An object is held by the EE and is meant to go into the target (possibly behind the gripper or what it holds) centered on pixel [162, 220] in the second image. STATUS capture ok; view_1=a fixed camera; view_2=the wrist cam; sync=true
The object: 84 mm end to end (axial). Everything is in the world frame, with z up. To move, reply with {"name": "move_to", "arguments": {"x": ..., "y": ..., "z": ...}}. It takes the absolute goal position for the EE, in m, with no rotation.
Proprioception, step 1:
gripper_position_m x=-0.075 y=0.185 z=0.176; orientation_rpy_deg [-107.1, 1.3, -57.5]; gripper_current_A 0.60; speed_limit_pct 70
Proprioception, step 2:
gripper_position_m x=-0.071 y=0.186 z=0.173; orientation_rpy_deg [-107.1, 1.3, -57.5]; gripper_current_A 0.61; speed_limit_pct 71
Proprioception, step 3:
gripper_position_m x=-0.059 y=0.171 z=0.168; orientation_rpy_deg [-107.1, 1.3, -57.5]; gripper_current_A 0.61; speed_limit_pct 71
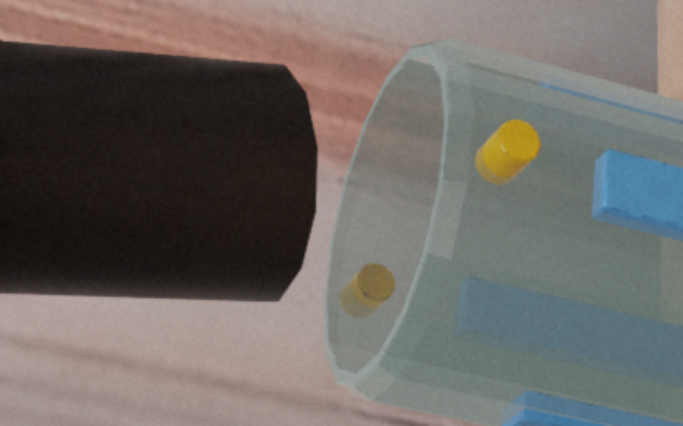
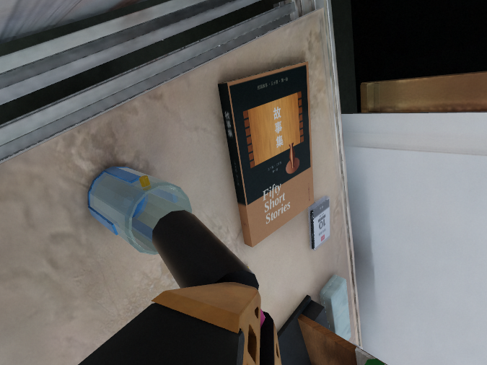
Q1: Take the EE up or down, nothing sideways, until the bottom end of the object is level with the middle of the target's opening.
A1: {"name": "move_to", "arguments": {"x": -0.059, "y": 0.171, "z": 0.151}}
